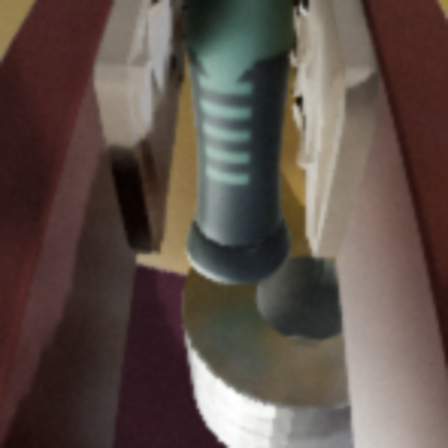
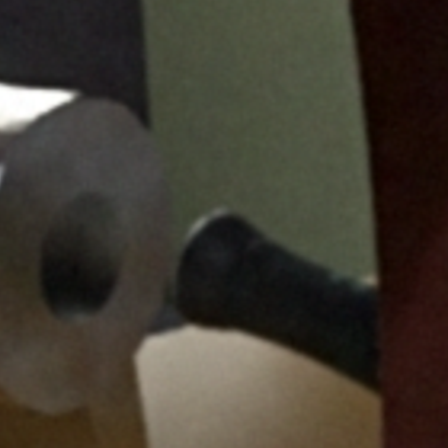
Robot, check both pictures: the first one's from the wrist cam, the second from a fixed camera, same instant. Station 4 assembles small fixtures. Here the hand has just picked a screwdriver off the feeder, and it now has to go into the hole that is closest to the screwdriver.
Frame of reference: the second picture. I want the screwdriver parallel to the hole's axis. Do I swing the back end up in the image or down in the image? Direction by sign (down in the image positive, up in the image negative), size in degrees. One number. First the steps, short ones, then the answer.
Leading end at x=196, y=261
20 mm back along its center line: x=332, y=319
If it were straight, that would be at x=335, y=293
The difference has a component of 26.1 px down in the image
At about 8.85 px/mm, that's 26.1 / 8.85 = 2.9 mm
Its back end leans asin(2.9 / 20) = 8° that way, so its leading end points up in the image
=> -8

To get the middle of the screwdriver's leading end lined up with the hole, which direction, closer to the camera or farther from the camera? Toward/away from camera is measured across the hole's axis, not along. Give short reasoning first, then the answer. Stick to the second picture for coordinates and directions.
The second picture: leading end at x=196, y=261, hole at x=83, y=258
The first picture: leading end at x=238, y=256, hole at x=309, y=296
Let g be the gap along the axis, d the offset away from the second picture's camera, and s the offset downward in the second picture
s ≈ -2.6 mm
In the second picture it looks 14.0 mm out along the axis: 0.79 g + 0.61 d + 0.01 s = 14.0
In the first picture it looks -11.1 mm across the axis (right is positive): -0.98 d + 0.18 s = -11.1
Solving: g = 9.4 mm, d = 10.8 mm
=> Closer
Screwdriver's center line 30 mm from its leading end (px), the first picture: x=240, y=84
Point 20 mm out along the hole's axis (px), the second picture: x=218, y=290
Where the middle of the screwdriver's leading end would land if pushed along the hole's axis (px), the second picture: x=136, y=248
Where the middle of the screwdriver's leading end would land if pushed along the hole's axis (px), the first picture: x=238, y=288

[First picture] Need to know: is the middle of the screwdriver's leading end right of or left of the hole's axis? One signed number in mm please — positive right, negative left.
-11.1

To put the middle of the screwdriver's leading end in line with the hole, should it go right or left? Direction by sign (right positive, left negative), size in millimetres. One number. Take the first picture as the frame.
+11.1
